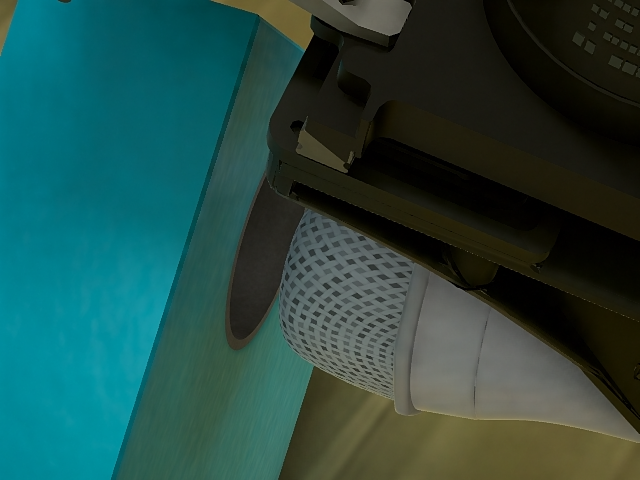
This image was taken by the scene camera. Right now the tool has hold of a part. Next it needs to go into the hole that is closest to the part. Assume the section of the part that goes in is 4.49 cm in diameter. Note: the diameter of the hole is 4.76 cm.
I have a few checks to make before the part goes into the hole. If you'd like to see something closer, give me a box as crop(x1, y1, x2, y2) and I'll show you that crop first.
crop(120, 90, 510, 480)
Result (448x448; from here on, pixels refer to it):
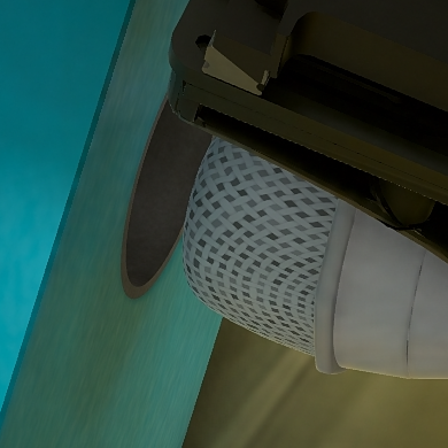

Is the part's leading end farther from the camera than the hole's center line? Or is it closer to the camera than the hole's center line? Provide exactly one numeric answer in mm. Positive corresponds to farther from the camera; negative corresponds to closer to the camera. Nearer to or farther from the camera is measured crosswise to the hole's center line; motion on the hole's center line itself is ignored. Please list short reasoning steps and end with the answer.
Leading end at [205, 198], hole at [174, 167]
Gap along the axis ≈ 8.5 mm
Pushed straight in, it lands at [164, 185]
Its miss has a component of 4.6 px closer to the camera
Scale that way ≈ 1.26 px/mm
Offset = 4.6 / 1.26 = 3.7 mm
Answer: -3.7

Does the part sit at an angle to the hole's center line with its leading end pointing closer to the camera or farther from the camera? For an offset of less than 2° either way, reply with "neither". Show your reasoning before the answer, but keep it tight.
If it were straight, the part would be seen about 77° from end-on
It's seen about 74° from end-on
Its tail end leans 77 - 74 = 3° closer to the camera, so its leading end points farther from the camera
Answer: Farther

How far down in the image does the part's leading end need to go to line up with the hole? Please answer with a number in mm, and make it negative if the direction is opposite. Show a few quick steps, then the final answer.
Leading end at [205, 198], hole at [174, 167]
Gap along the axis ≈ 8.5 mm
Pushed straight in, it lands at [164, 185]
Its miss has a component of 20.6 px down in the image
Scale that way ≈ 5.3 px/mm
Offset = 20.6 / 5.3 = 3.9 mm
Answer: -3.9

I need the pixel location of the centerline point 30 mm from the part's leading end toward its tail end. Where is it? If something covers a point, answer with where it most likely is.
[357, 239]

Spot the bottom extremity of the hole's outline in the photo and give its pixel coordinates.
[136, 286]

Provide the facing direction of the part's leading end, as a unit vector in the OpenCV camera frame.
[-0.93, -0.25, 0.28]

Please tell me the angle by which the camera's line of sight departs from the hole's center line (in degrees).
76°

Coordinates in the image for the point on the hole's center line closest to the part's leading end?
[216, 180]

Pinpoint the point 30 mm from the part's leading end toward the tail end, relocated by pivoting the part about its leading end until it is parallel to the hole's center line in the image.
[357, 246]
